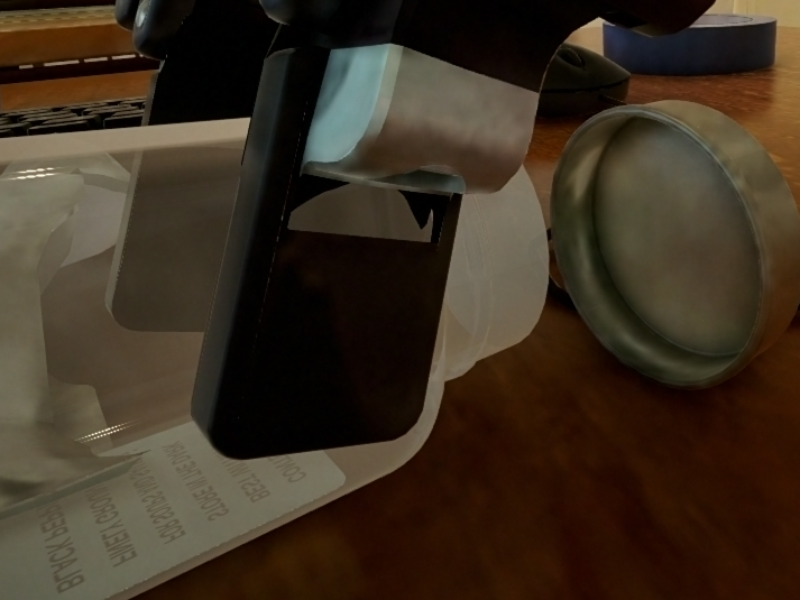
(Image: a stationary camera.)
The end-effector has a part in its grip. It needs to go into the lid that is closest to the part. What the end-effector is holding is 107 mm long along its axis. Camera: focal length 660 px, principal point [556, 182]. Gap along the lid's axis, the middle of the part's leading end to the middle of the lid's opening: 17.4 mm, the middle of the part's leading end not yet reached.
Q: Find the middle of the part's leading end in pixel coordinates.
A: [478, 235]
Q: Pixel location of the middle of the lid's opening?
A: [641, 250]
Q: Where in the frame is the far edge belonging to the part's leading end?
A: [429, 257]
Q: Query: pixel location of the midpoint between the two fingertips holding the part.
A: [232, 381]
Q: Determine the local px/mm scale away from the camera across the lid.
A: 4.3
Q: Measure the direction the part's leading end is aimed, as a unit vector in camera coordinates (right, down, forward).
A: [0.76, -0.16, 0.63]
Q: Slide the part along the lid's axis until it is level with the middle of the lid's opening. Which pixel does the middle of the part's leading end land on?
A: [561, 208]
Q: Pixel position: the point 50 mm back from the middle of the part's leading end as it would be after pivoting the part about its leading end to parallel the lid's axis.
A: [110, 354]
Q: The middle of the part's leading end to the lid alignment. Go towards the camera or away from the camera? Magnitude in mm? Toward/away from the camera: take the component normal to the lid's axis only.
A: towards, 15.8 mm
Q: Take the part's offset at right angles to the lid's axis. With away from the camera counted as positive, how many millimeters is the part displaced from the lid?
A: 15.8 mm
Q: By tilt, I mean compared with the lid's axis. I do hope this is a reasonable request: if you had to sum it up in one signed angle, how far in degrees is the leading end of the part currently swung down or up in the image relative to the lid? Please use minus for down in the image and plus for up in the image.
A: -3°
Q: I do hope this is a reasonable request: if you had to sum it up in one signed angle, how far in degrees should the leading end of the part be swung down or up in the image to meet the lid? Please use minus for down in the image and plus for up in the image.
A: +3°
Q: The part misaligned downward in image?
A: No
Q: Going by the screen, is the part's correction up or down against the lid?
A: The correction is down on the screen.
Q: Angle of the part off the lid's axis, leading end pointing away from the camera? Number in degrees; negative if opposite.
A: 2
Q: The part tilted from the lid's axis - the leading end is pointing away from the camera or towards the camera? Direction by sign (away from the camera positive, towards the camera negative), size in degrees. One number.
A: 2
